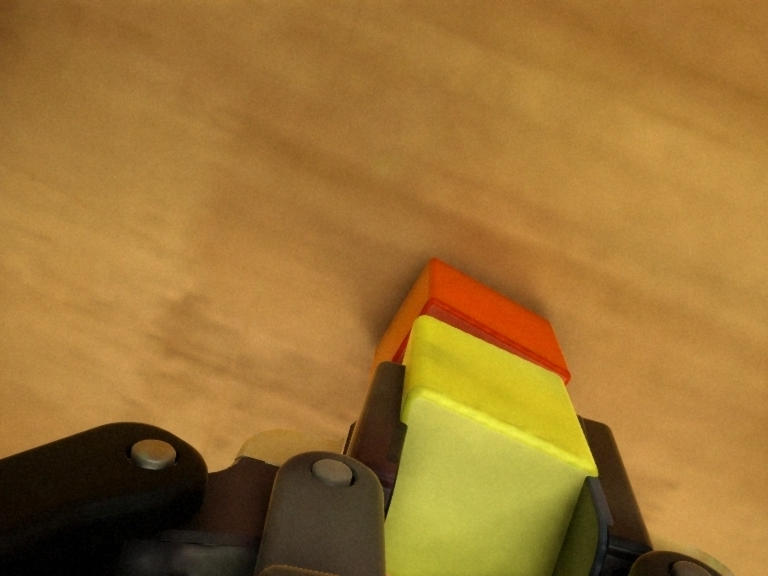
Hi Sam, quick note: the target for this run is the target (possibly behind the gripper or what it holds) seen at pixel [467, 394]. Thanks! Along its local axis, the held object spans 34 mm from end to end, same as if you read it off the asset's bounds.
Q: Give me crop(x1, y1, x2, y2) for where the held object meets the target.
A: crop(140, 166, 550, 576)
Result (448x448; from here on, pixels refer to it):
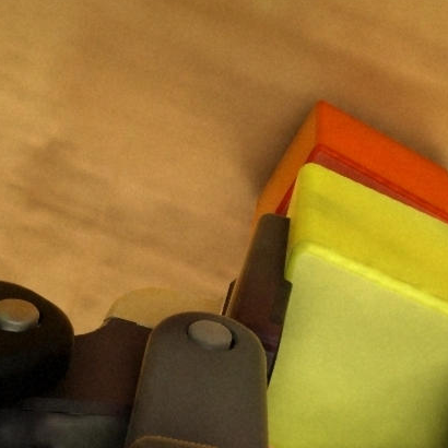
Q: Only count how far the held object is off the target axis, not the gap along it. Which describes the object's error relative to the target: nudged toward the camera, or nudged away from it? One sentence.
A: It's nudged toward the camera.
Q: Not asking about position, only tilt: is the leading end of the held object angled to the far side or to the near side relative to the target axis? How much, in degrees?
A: 1.4 deg to the far side
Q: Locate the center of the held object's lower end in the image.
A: (359, 274)
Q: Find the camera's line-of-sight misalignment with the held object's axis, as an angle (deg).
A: 24.4
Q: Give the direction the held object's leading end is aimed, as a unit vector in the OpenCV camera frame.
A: [0.07, -0.27, 0.96]
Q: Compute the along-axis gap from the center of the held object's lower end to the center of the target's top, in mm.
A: 18
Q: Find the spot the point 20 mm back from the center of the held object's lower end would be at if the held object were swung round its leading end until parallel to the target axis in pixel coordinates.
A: (364, 336)
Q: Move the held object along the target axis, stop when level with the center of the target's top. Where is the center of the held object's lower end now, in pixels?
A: (355, 230)
